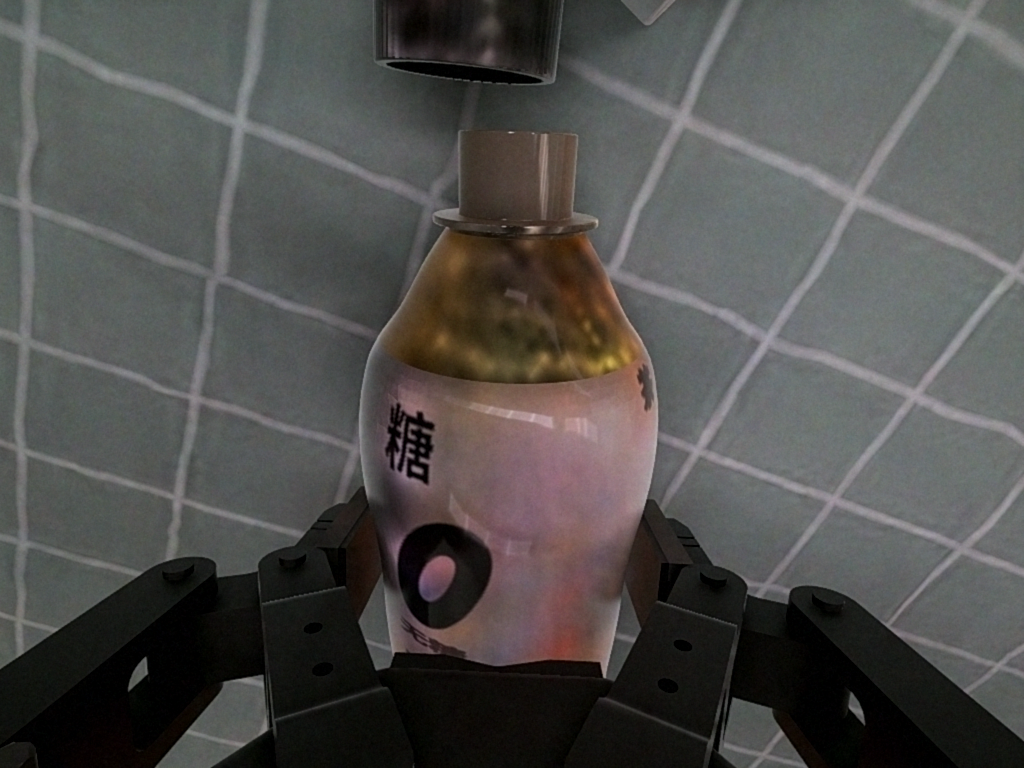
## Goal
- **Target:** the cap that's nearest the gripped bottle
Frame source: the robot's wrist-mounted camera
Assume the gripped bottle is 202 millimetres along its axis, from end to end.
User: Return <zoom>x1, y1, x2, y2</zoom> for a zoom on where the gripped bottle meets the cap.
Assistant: <zoom>250, 0, 830, 580</zoom>
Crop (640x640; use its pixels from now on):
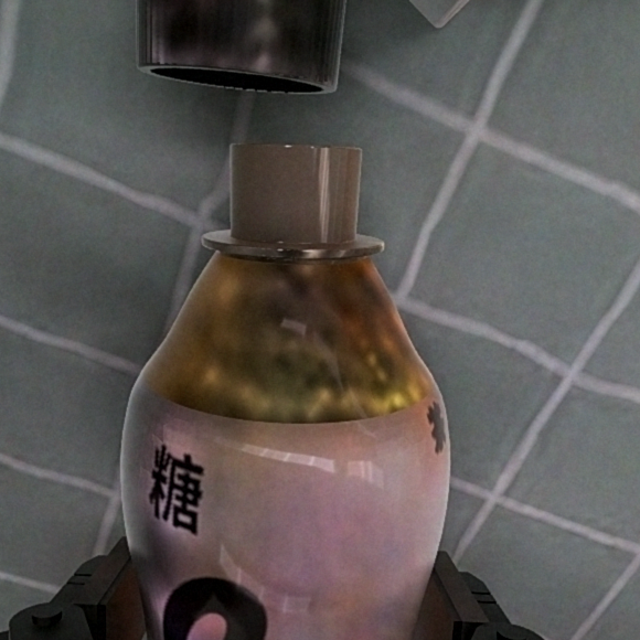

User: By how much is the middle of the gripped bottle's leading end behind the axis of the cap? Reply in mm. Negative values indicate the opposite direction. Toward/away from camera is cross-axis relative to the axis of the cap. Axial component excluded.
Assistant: 0

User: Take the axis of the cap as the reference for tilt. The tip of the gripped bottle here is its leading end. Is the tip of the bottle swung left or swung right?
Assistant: It's swung left.

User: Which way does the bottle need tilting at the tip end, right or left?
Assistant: Right

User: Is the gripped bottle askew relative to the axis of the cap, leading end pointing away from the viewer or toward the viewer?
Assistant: Away
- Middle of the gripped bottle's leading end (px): x=296, y=146
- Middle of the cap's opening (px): x=238, y=80
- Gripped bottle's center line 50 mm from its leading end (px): x=288, y=421
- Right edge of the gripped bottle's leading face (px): x=361, y=148
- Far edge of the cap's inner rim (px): x=241, y=87
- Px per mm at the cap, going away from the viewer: 0.6
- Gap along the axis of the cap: 9 mm
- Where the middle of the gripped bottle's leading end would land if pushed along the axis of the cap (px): x=301, y=86
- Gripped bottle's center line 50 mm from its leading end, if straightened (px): x=273, y=418
